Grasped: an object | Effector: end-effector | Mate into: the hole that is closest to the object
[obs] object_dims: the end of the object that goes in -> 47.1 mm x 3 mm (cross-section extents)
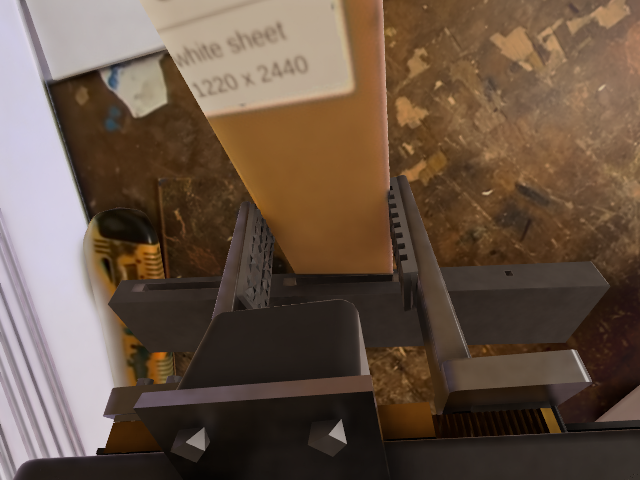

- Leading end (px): [343, 271]
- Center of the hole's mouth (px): [343, 279]
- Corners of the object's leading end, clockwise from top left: [296, 269], [393, 268], [393, 274], [296, 274]
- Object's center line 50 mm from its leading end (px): [323, 206]
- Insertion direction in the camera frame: [0.08, 0.73, 0.68]
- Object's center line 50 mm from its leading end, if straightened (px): [338, 184]
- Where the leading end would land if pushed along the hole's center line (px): [343, 279]
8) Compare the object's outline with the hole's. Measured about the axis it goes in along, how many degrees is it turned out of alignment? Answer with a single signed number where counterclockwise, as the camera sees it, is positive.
-6 degrees
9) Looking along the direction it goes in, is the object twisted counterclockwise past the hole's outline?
No.
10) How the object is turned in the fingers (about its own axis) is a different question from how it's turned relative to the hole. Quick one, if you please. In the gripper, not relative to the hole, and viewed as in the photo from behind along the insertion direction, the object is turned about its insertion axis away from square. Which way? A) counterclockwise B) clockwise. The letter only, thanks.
B
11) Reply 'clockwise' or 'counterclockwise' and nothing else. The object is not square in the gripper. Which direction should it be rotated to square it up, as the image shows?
counterclockwise
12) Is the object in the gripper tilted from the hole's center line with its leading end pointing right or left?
Right
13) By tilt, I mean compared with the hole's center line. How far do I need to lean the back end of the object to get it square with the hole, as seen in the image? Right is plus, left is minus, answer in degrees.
7°
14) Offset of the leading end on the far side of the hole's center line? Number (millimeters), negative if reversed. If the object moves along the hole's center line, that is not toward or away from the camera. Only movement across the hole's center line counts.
0.0
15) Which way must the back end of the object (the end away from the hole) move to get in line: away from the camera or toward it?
Away from the camera
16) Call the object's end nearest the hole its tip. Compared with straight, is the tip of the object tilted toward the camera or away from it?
The tip is tilted 13° away from the camera.
